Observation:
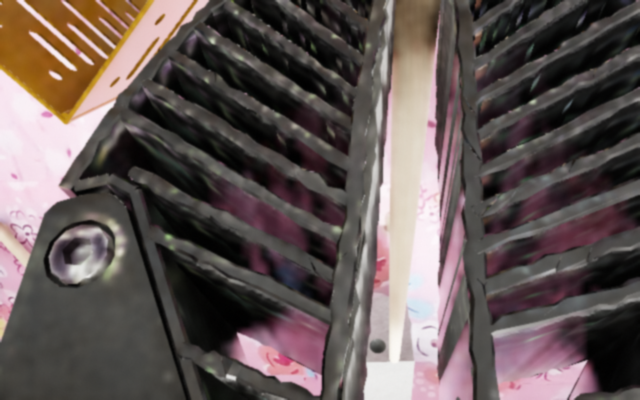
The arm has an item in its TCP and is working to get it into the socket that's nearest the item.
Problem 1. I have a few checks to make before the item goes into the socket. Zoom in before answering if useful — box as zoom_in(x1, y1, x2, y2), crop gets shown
zoom_in(350, 300, 450, 400)
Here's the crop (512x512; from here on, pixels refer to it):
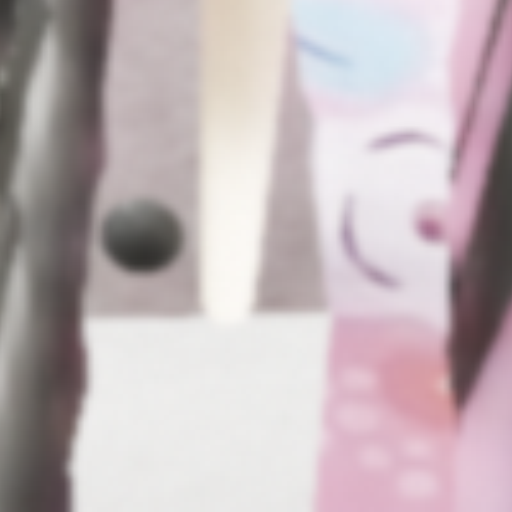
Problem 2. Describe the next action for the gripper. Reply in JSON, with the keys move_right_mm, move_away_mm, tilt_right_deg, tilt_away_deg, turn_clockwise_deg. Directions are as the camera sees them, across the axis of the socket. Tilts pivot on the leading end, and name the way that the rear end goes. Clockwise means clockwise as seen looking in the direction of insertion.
{"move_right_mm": -7.4, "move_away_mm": 7.6, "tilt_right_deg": 0, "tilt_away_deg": 13, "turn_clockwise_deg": 0}
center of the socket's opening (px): [141, 235]
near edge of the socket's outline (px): [140, 274]
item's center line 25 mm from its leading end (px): [231, 215]
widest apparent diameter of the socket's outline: 84 px
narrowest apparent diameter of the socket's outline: 75 px
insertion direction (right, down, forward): [0.08, 0.70, 0.71]
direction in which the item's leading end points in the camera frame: [0.10, 0.52, 0.85]
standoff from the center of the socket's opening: 3.2 mm
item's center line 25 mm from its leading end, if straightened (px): [232, 145]
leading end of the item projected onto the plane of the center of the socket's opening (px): [225, 319]
